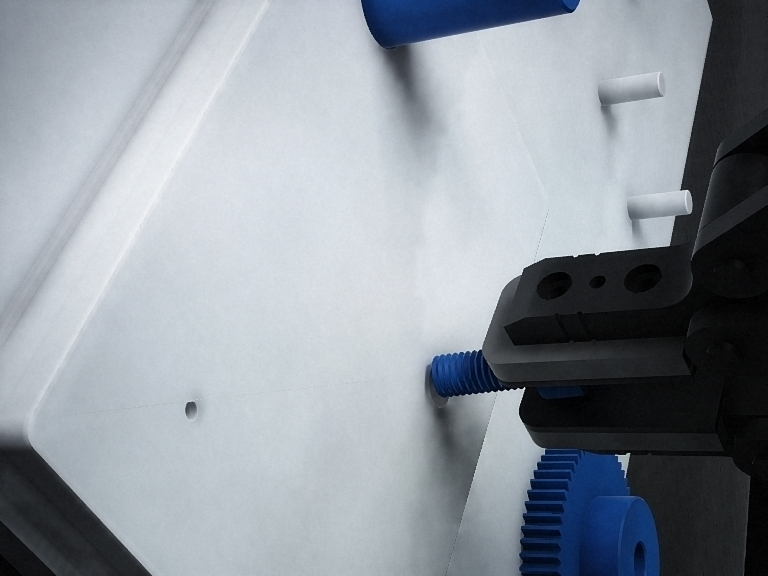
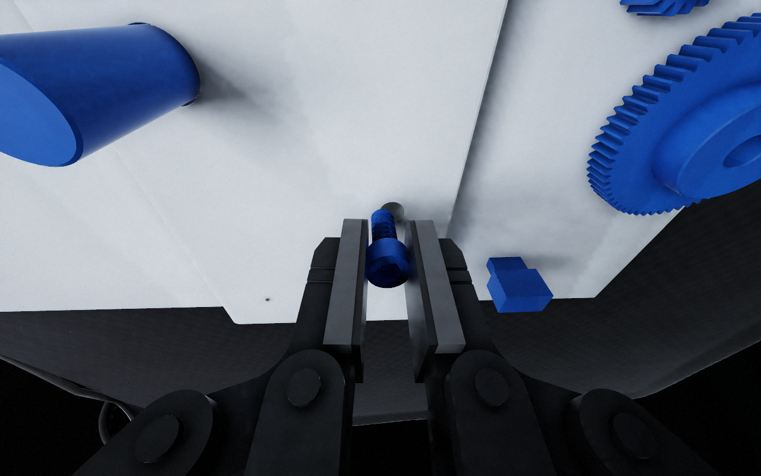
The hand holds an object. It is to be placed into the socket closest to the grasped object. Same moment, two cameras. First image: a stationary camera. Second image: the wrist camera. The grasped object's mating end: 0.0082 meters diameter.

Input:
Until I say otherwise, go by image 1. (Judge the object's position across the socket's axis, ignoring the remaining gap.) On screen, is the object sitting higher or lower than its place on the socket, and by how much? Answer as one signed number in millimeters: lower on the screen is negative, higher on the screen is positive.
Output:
+1.4 mm
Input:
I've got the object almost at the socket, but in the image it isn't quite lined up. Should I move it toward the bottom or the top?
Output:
bottom
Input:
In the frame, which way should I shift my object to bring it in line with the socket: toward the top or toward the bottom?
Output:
bottom
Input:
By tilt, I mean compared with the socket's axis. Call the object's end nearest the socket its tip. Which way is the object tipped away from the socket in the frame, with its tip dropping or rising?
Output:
dropping
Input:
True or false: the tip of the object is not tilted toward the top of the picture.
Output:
True
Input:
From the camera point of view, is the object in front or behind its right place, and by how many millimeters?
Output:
In front, 3.5 mm
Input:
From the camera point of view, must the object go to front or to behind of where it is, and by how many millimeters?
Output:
To behind, 3.5 mm
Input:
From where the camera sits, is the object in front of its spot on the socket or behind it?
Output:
in front
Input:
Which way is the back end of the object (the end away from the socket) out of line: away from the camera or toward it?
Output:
Away from the camera
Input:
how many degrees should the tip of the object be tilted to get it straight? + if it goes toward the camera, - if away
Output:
-4°
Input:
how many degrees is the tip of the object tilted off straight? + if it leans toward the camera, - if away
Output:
+4°
